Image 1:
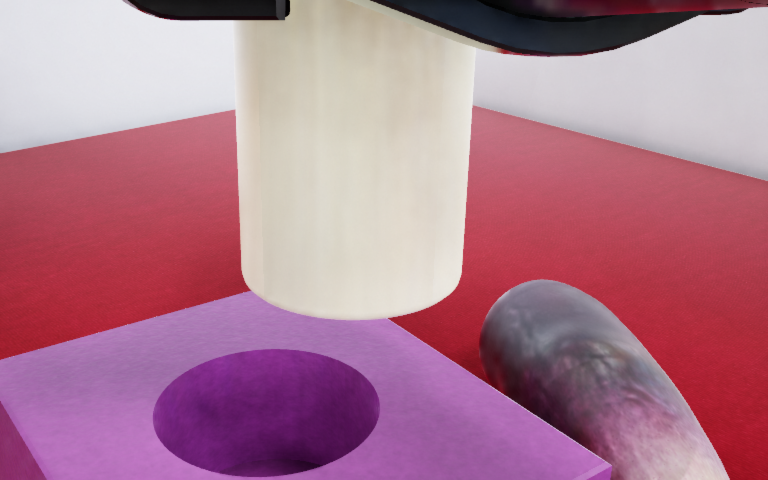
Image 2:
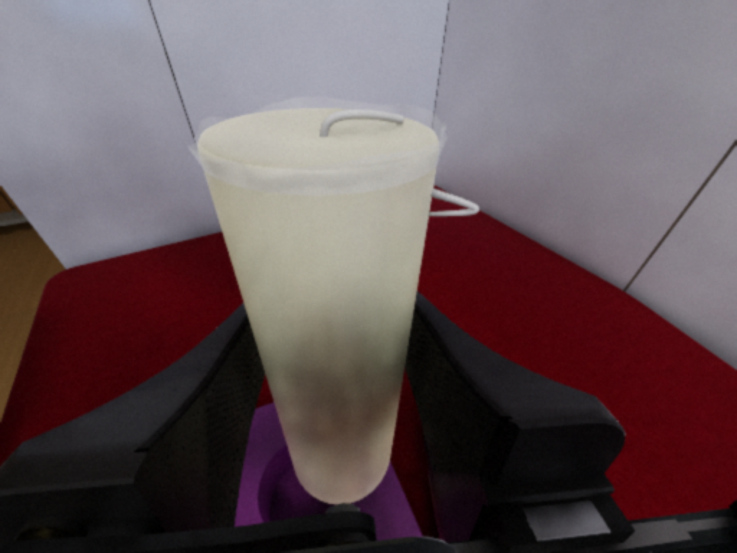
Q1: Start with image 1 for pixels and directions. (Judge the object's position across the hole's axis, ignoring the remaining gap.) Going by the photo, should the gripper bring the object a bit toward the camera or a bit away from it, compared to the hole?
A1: A bit toward the camera, 11 mm.
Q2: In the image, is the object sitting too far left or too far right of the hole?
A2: Right
